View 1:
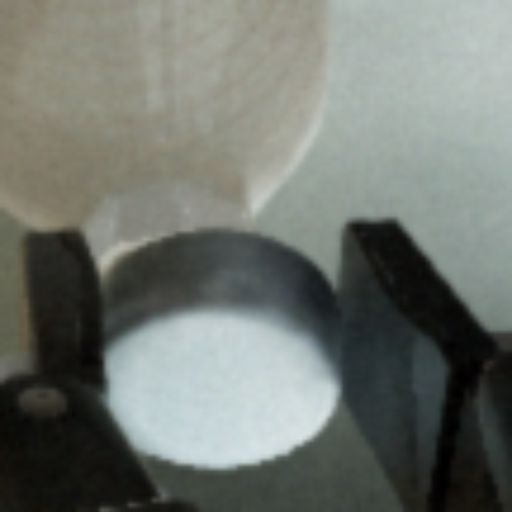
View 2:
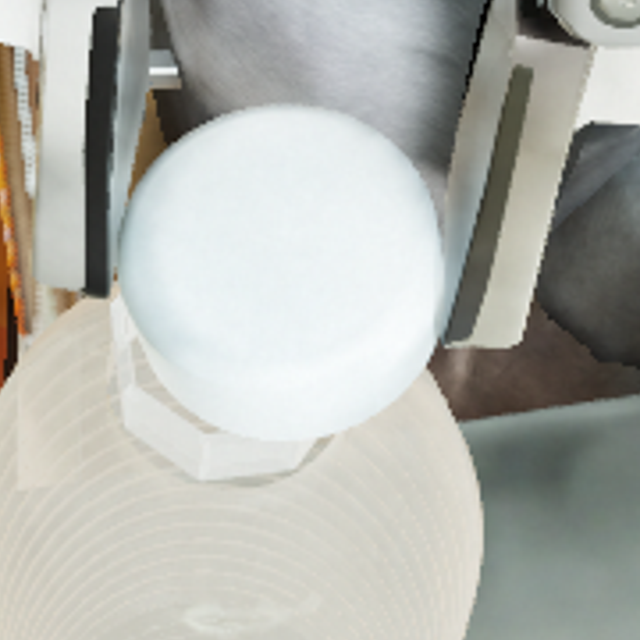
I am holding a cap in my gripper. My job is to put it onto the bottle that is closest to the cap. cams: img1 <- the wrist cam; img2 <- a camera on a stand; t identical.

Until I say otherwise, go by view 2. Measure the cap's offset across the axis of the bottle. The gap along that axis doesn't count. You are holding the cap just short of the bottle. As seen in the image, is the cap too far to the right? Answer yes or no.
Yes

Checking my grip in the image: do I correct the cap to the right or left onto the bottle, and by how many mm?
Left, 5 mm

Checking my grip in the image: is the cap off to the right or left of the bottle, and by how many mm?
Right, 5 mm

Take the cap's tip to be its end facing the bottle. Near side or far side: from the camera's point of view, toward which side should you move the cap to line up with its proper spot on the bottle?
Near side

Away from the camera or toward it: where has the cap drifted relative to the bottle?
Away from it

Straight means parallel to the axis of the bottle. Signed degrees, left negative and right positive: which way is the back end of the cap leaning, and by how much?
-11°

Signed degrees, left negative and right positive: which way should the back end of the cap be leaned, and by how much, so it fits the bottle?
+11°
